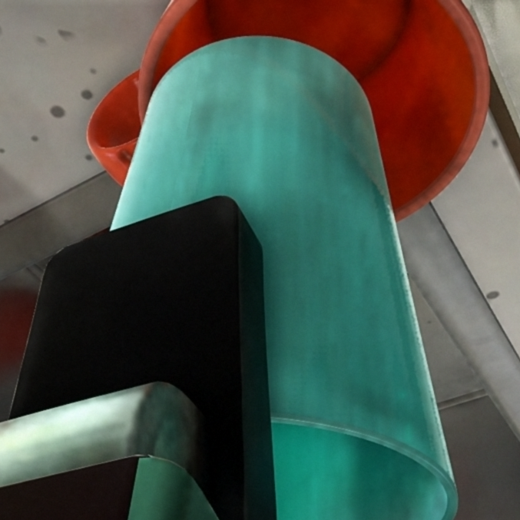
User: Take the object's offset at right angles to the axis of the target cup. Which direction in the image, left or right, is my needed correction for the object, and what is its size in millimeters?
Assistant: Right, 8.7 mm

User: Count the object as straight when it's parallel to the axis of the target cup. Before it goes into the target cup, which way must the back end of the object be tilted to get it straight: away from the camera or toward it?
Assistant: The back end must be tilted 6° toward the camera.

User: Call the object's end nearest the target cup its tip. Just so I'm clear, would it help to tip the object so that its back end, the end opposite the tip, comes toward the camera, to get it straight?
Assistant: Yes
